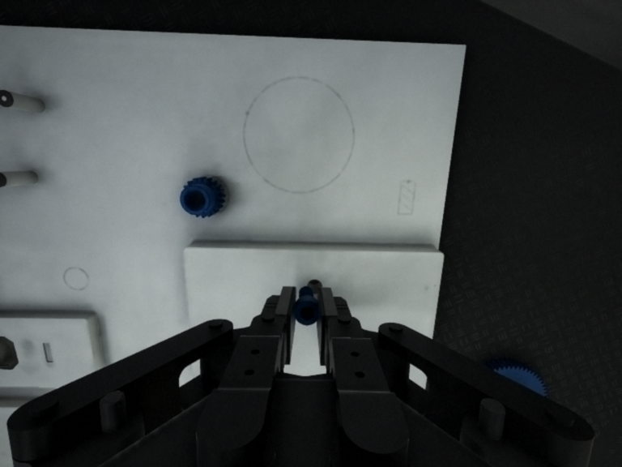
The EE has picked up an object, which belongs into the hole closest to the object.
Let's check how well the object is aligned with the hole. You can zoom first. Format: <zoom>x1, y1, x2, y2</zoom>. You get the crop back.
<zoom>240, 250, 340, 350</zoom>
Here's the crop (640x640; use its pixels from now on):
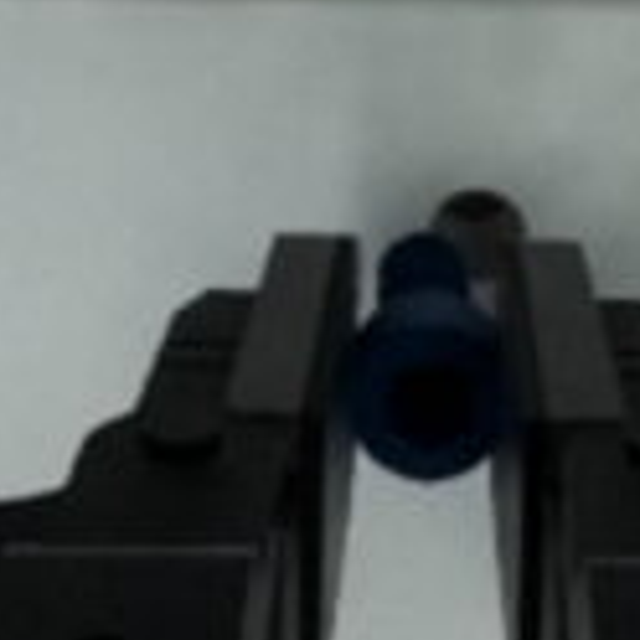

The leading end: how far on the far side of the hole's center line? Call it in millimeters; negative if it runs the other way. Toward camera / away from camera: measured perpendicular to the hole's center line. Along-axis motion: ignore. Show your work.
Leading end at [422, 273], hole at [477, 236]
Gap along the axis ≈ 2.3 mm
Pushed straight in, it lands at [422, 263]
Its miss has a component of 23.5 px further from the camera
Scale that way ≈ 9.99 px/mm
Offset = 23.5 / 9.99 = 2.4 mm
Final answer: +2.4

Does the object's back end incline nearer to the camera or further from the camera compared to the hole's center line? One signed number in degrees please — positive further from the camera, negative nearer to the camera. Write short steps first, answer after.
If it were straight, the object would be seen about 25° from end-on
It's seen about 20° from end-on
Its back end leans 25 - 20 = 5° nearer to the camera, so its leading end points further from the camera
Final answer: -5

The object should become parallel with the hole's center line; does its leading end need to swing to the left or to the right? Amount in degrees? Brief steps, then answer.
Leading end at [422, 273]
20 mm back along its center line: [427, 358]
If it were straight, that would be at [424, 379]
The difference has a component of 4.0 px to the right
At about 12.3 px/mm, that's 4.0 / 12.3 = 0.3 mm
Its back end leans asin(0.3 / 20) = 1° that way, so its leading end points to the left
Final answer: Right, 1°

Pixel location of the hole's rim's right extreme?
[526, 234]

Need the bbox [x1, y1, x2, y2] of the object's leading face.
[376, 229, 467, 317]

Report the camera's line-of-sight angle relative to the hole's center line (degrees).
24°

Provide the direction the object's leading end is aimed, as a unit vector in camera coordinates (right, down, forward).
[-0.04, -0.15, 0.99]

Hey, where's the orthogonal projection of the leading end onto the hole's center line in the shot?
[478, 246]
